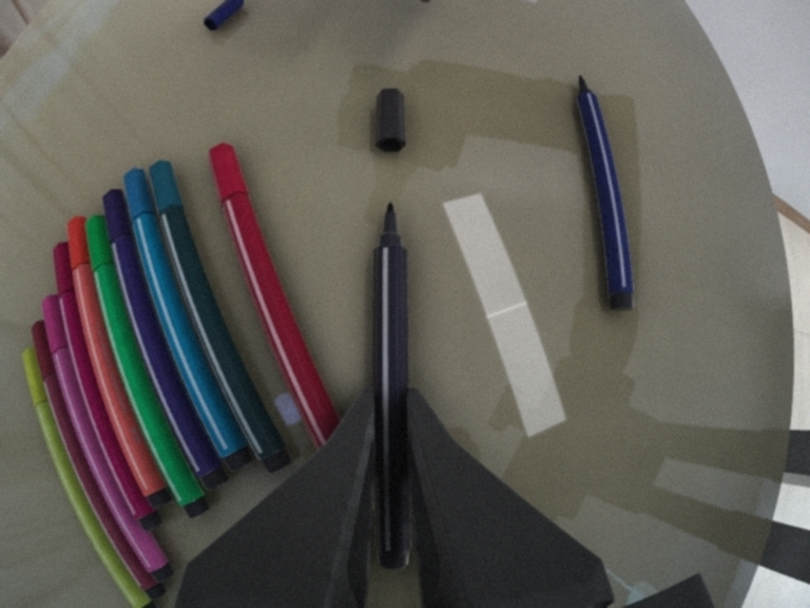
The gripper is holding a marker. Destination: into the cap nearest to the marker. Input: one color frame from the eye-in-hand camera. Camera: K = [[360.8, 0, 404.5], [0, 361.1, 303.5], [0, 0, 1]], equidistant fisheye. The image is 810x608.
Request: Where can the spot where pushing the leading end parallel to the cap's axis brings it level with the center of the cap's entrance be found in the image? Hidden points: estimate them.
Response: (389, 143)

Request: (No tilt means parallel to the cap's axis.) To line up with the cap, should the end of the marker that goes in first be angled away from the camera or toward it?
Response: toward

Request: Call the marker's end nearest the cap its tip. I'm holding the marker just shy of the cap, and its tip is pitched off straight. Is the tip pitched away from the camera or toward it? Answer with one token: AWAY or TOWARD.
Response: AWAY

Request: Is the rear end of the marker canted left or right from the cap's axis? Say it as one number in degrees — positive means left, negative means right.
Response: 1

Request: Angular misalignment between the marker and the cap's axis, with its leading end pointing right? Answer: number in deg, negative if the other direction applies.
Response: 1

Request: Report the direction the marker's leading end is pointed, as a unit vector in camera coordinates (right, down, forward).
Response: [-0.01, -0.97, 0.22]

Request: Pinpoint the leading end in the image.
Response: (390, 201)

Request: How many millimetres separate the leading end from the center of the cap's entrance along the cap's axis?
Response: 24.9 mm

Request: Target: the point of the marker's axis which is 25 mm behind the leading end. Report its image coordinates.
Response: (390, 271)

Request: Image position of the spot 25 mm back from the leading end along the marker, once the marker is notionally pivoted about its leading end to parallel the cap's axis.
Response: (391, 271)

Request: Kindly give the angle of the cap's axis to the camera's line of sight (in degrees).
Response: 53 degrees

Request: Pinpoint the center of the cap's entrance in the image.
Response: (390, 145)
